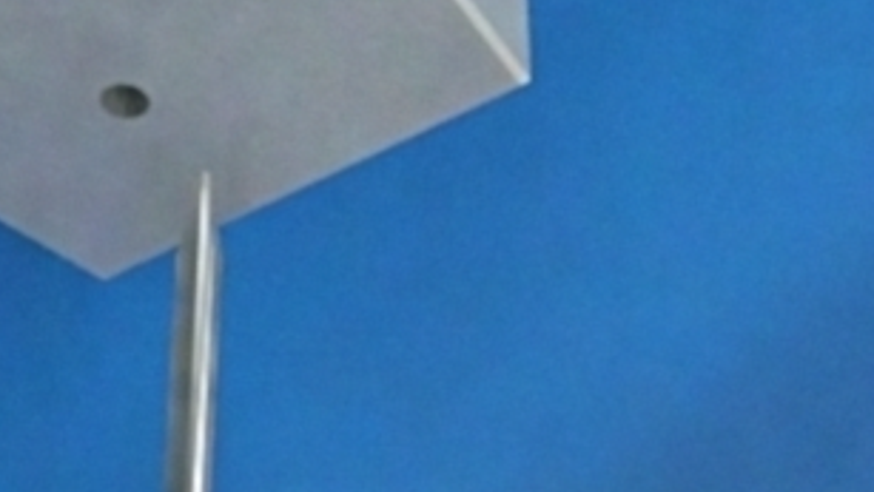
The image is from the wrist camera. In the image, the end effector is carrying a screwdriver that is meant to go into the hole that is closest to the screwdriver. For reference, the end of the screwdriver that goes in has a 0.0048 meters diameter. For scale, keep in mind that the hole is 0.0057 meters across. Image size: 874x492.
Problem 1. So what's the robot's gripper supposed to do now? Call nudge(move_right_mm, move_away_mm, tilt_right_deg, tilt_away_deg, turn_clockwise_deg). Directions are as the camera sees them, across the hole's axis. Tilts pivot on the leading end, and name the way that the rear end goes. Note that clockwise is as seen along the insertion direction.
nudge(-9.0, 2.5, 0, -12, 0)
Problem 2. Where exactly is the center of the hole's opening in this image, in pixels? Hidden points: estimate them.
(125, 101)
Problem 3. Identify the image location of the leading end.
(203, 174)
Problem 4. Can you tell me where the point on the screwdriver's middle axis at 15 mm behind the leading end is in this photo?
(195, 313)
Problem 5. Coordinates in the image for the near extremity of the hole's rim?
(125, 83)
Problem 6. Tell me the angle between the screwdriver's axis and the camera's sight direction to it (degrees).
66
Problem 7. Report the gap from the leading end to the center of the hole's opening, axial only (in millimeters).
10.3
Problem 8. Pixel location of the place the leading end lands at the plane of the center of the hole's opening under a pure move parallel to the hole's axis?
(207, 92)
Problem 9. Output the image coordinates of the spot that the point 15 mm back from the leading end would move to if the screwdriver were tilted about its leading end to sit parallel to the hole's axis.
(198, 301)
